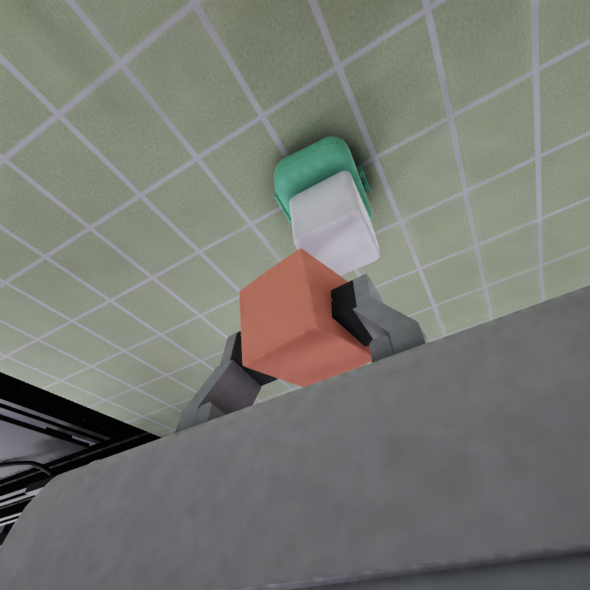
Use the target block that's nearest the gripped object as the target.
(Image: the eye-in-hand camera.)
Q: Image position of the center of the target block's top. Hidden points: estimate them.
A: (338, 250)
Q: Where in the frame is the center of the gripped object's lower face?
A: (298, 289)
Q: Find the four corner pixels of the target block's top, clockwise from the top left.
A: (289, 241), (360, 207), (383, 259), (320, 285)
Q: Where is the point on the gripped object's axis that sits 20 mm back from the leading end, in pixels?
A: (304, 330)
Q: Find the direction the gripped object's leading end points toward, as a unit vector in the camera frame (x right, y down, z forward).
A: [-0.10, -0.78, 0.62]
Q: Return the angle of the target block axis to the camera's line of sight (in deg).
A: 41
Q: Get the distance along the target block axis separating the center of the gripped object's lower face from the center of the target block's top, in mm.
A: 23
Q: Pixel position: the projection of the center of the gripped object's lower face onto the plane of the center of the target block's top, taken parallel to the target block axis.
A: (294, 254)
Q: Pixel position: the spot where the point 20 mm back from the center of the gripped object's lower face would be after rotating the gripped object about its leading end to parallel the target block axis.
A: (303, 327)
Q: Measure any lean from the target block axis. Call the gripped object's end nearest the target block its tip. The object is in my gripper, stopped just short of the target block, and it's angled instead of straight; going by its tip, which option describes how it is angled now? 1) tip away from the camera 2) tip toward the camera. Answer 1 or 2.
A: 2
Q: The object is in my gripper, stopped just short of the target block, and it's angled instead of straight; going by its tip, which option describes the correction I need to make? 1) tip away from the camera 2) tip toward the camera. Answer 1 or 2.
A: 1
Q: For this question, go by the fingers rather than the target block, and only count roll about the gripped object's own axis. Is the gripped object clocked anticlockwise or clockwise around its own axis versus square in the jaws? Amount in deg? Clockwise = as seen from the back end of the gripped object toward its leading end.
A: 12° anticlockwise
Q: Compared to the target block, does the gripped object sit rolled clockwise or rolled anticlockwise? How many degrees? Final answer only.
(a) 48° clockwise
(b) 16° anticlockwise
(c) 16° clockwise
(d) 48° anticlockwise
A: b
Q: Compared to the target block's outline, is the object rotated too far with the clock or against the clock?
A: against
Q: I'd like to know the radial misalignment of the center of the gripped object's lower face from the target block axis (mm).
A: 20
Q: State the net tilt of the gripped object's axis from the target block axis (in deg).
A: 5
